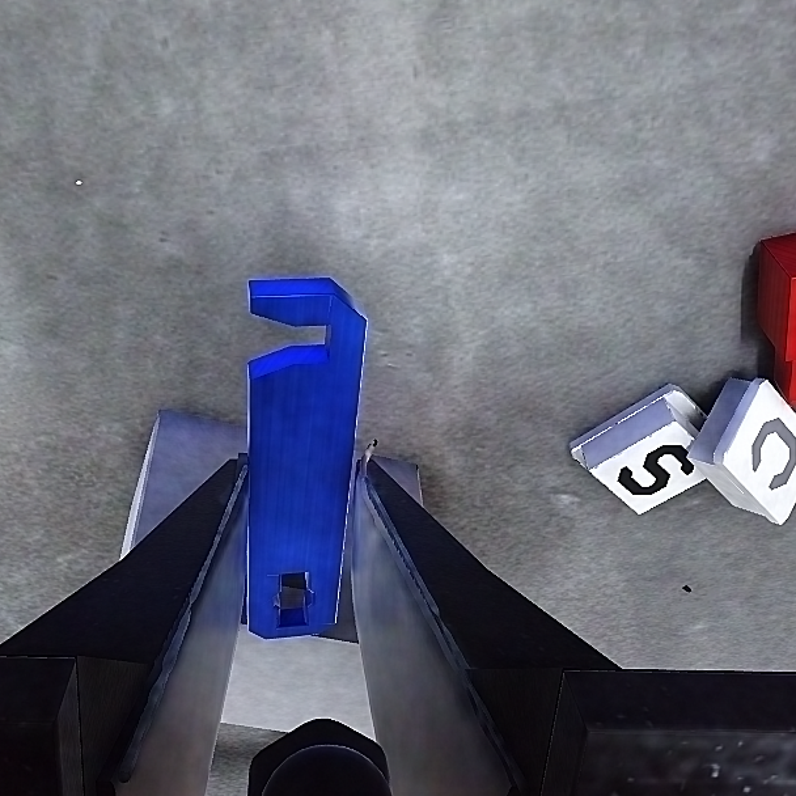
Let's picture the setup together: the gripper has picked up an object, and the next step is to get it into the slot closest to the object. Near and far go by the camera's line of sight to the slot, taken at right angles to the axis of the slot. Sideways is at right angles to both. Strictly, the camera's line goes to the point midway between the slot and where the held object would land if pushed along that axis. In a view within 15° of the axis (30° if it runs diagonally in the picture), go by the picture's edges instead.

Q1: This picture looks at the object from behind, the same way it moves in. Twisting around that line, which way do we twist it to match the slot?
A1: Clockwise.

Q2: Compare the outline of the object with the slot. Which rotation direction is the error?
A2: Counterclockwise

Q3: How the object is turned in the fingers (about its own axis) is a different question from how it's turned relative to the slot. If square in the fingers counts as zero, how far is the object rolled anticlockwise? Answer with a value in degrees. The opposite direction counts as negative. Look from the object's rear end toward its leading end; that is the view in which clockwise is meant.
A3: 7.1

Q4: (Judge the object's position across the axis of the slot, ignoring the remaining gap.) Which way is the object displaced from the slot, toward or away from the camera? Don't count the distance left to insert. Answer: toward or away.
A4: toward

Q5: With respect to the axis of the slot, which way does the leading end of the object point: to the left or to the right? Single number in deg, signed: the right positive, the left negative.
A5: 14.0

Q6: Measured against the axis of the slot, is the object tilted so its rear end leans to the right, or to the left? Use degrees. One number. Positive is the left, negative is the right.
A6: 14.0
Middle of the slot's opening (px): [284, 574]
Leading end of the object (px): [290, 628]
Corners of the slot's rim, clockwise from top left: [243, 554], [325, 569], [326, 593], [241, 578]
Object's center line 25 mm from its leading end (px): [295, 540]
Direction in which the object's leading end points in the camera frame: [-0.06, 0.82, 0.58]
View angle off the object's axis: 33.4°
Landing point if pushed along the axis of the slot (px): [281, 646]
